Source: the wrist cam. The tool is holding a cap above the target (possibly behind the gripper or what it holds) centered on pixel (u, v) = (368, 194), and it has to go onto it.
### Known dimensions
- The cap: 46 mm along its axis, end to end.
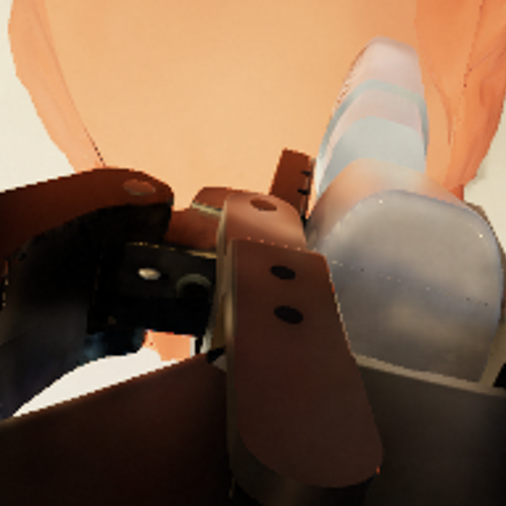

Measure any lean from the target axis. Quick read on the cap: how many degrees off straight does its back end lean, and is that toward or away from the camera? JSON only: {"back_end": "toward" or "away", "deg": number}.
{"back_end": "toward", "deg": 14}
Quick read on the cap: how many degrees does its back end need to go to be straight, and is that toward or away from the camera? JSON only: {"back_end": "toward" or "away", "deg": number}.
{"back_end": "away", "deg": 14}
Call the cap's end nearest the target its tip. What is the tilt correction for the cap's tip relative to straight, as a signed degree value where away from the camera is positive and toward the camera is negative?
-14°
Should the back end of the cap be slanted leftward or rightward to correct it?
It should be slanted leftward.
